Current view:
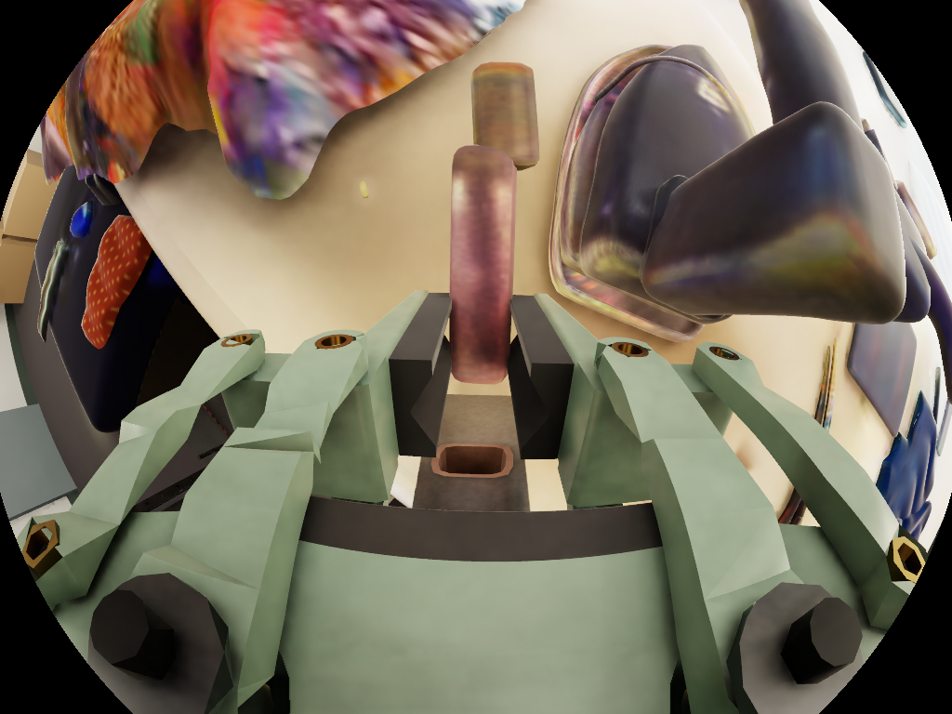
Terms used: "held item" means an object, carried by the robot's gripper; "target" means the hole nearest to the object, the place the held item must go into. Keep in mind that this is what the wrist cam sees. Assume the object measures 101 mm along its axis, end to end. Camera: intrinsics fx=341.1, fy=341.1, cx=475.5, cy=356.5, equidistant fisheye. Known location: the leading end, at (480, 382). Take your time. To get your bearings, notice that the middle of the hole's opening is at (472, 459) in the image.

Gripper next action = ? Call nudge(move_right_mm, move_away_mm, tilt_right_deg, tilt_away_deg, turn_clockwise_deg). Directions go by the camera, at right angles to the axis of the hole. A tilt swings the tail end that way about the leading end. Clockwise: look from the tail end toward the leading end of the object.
nudge(-1.8, -15.7, 0, -14, 0)

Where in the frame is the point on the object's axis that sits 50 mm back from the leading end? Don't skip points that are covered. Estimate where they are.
(483, 218)

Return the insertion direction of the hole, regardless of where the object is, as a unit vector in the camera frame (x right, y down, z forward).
[-0.02, 0.84, 0.54]

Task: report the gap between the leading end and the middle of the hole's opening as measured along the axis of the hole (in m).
0.019 m

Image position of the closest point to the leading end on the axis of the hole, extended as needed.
(473, 415)

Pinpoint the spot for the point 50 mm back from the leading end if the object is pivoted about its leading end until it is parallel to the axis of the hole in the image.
(485, 220)

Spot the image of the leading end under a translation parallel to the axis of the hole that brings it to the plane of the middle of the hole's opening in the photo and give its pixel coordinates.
(479, 425)
